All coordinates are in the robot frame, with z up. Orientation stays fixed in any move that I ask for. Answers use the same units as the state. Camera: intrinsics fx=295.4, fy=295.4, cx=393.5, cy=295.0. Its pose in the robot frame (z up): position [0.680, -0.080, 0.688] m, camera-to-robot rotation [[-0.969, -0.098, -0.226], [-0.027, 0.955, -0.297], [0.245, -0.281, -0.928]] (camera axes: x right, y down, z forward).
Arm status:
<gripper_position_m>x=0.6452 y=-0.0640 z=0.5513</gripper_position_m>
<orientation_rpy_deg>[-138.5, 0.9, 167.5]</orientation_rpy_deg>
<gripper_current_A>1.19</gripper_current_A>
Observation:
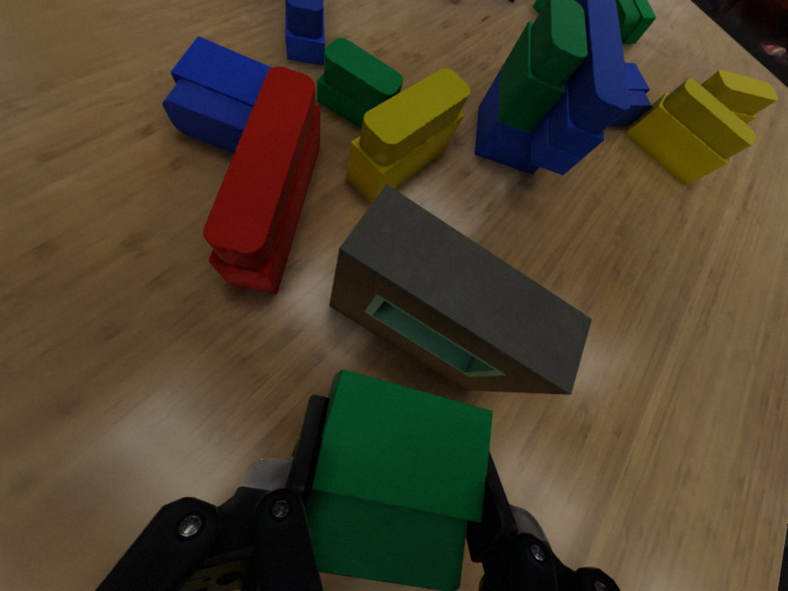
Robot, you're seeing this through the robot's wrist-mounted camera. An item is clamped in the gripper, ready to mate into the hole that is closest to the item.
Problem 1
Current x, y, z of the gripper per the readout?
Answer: x=0.6452 y=-0.0640 z=0.5513
